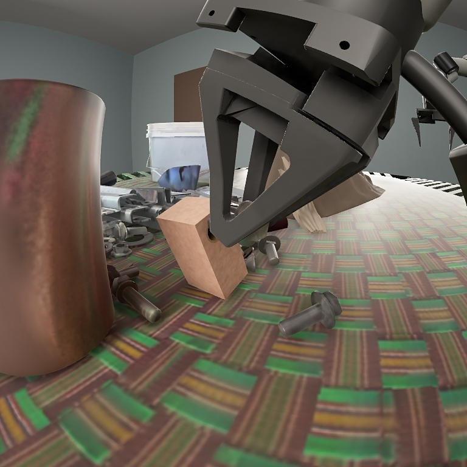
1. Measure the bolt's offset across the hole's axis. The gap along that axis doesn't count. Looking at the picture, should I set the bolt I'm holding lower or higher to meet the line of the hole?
lower
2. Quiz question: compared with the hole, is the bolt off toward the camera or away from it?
Toward it
